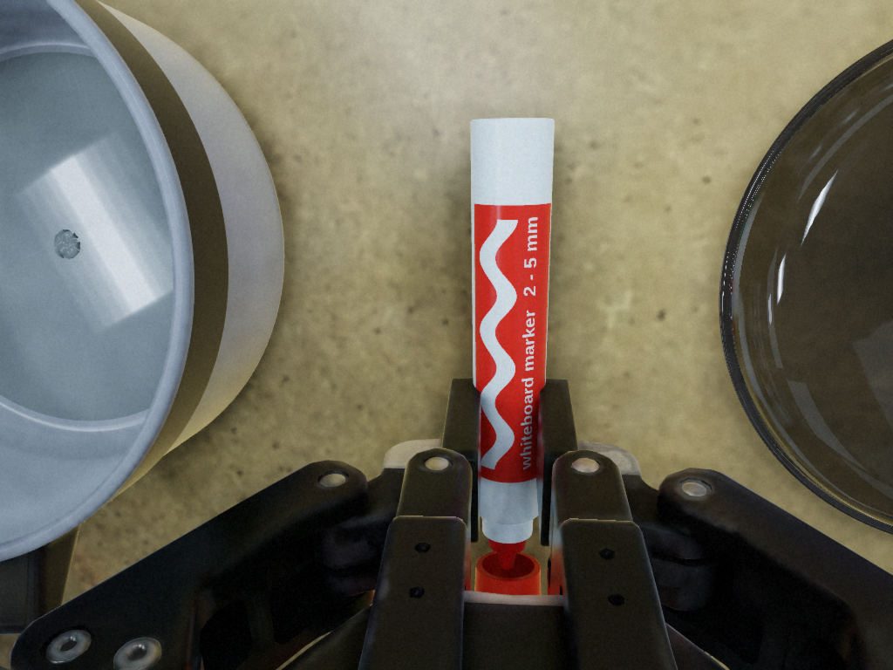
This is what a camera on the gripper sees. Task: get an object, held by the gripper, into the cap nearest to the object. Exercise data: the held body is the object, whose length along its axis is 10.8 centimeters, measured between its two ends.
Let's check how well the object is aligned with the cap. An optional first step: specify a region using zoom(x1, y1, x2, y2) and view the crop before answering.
zoom(380, 420, 580, 620)
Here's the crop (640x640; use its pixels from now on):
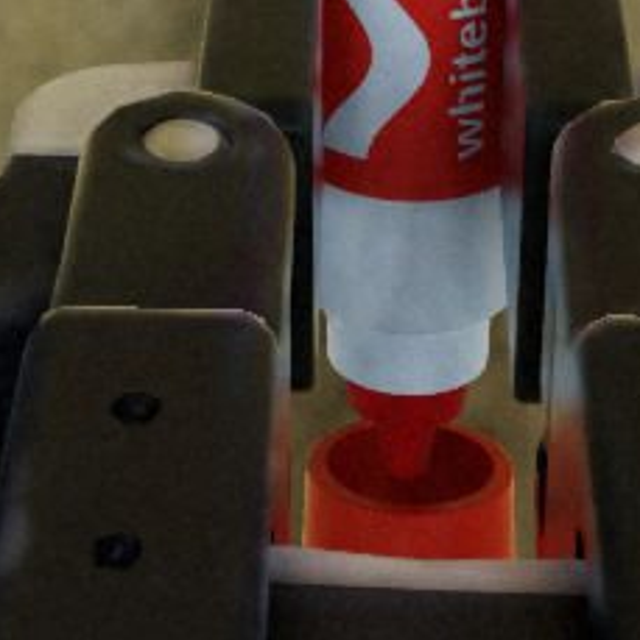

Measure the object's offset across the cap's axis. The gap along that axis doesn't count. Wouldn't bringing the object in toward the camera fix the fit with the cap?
No

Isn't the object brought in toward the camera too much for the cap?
Yes

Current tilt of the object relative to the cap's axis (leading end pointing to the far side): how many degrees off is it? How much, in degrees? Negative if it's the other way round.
4

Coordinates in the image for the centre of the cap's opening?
[409, 462]

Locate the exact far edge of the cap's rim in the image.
[410, 423]

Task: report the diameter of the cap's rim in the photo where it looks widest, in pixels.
170

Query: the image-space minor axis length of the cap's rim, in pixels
82

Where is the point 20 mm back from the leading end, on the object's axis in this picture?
[408, 235]

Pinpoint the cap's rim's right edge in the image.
[494, 466]

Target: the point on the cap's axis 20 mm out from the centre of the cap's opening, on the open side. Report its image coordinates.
[413, 225]

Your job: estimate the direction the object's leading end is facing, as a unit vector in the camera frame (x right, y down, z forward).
[0.01, 0.97, 0.25]

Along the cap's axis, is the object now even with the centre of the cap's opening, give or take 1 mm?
yes

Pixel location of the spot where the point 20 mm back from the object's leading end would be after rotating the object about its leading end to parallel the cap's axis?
[409, 227]

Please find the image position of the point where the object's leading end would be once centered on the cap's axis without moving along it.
[409, 457]

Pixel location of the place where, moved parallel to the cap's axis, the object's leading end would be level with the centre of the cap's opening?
[406, 472]
